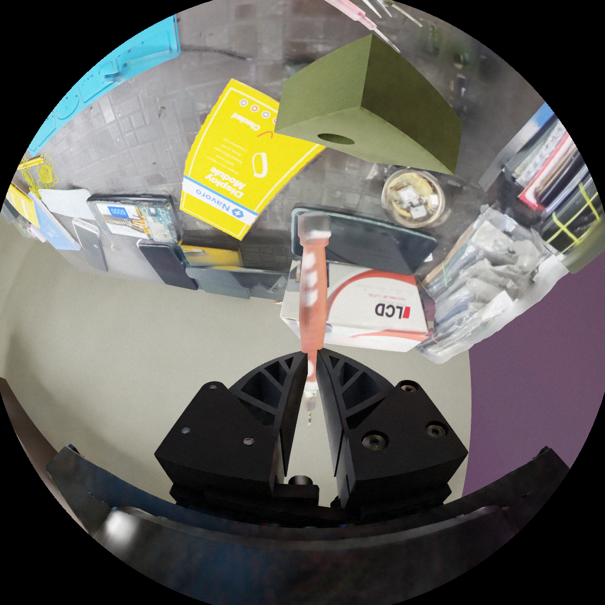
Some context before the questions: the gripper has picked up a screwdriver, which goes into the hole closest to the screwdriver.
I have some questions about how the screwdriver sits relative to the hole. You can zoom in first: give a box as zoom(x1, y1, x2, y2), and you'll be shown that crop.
zoom(150, 110, 430, 390)
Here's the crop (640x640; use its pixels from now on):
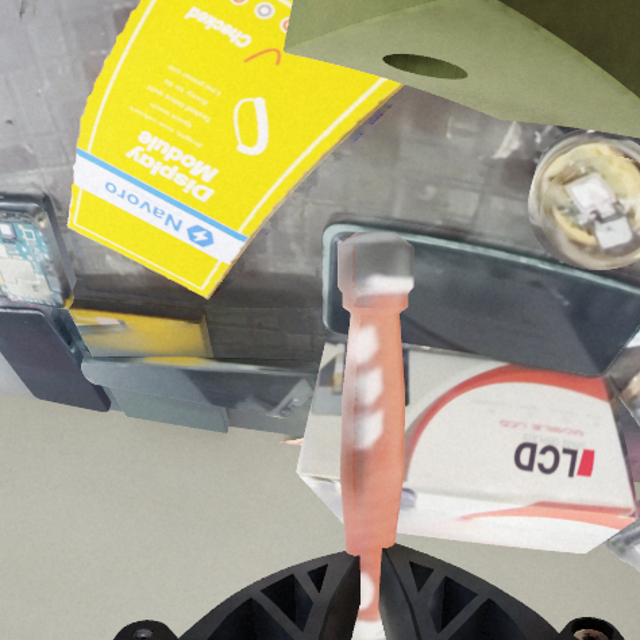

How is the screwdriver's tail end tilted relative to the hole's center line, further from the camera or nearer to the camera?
Nearer

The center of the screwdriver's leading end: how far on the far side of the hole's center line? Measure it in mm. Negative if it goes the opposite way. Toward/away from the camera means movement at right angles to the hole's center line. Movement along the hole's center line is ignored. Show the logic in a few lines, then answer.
Leading end at [376, 233], hole at [425, 66]
Gap along the axis ≈ 34.7 mm
Pushed straight in, it lands at [407, 67]
Its miss has a component of 4.2 px further from the camera
Scale that way ≈ 1.19 px/mm
Offset = 4.2 / 1.19 = 3.5 mm
=> 3.5

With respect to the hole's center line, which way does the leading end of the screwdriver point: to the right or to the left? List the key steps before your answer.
Leading end at [376, 233]
50 mm back along its center line: [371, 469]
If it were straight, that would be at [337, 447]
The difference has a component of 36.7 px to the right
At about 4.41 px/mm, that's 36.7 / 4.41 = 8.3 mm
Its tail end leans asin(8.3 / 50) = 10° that way, so its leading end points to the left
=> Left

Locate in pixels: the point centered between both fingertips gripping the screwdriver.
[369, 565]

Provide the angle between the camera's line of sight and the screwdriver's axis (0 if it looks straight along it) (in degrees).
84°

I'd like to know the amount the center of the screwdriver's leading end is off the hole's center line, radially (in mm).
4.9 mm
